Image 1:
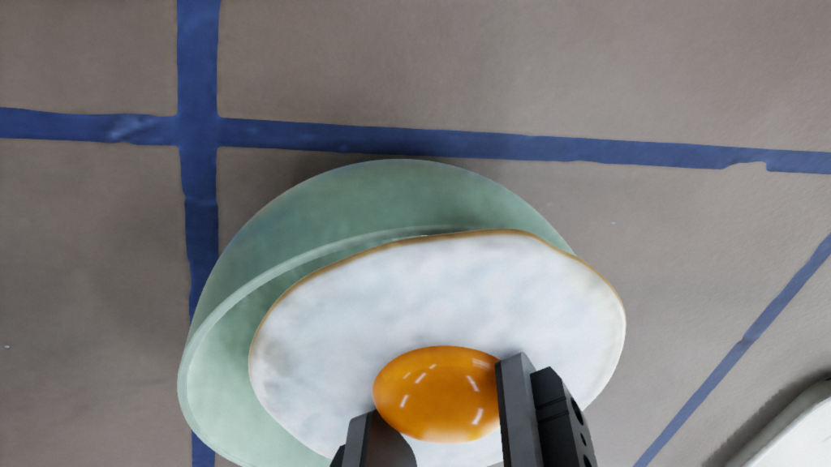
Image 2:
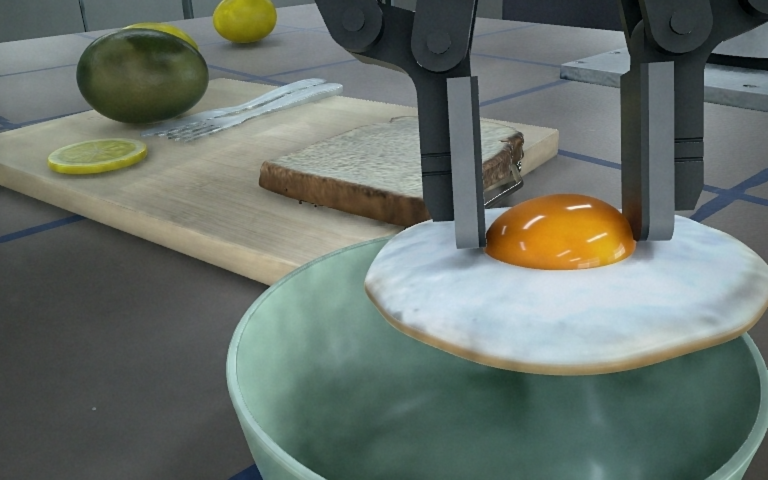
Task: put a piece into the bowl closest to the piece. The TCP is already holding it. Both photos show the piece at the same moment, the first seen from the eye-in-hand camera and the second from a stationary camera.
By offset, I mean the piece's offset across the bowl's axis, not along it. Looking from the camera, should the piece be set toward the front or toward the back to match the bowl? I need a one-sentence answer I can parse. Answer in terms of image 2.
It should be set toward the front.
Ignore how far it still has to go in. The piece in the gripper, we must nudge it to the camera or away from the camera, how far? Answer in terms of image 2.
To the camera, 13.1 mm.
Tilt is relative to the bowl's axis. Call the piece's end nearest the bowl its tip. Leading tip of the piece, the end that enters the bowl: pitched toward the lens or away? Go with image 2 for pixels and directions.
Toward the lens
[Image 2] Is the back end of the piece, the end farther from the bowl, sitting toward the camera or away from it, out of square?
Away from it
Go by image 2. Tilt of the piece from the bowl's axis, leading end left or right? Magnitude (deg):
right, 4°
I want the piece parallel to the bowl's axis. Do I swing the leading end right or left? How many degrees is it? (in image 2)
left, 4°
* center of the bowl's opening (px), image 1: (402, 381)
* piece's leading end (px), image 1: (444, 362)
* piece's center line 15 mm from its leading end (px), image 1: (451, 413)
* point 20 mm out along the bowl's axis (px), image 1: (415, 446)
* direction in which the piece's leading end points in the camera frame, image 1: [-0.08, -0.67, 0.73]
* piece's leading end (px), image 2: (559, 278)
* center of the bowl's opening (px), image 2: (485, 331)
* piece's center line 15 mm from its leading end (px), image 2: (560, 219)
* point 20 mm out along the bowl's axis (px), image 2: (488, 254)
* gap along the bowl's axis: 8.3 mm
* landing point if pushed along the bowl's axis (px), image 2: (557, 308)
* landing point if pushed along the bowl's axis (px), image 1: (438, 336)
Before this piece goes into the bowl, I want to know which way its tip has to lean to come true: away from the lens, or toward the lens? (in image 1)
Toward the lens
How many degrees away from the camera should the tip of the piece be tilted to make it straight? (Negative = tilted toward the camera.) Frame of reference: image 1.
-4°
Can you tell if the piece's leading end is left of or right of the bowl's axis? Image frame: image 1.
right
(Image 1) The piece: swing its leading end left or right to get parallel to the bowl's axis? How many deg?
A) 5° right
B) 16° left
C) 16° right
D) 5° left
D
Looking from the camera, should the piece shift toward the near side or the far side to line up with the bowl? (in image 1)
Far side
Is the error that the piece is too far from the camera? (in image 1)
No
